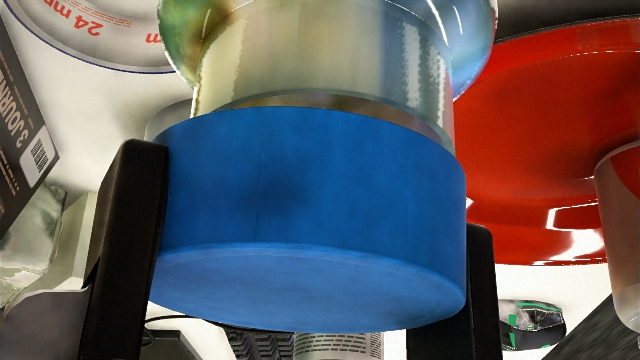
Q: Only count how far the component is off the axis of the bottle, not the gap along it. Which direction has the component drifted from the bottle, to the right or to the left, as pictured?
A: It has drifted to the left.

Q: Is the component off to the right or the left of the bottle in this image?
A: The left

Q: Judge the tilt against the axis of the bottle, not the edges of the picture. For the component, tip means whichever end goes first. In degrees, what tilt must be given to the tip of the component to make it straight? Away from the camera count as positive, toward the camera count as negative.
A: +3.4°

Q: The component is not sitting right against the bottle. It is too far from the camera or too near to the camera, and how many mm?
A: Too near to the camera, by 4.2 mm.
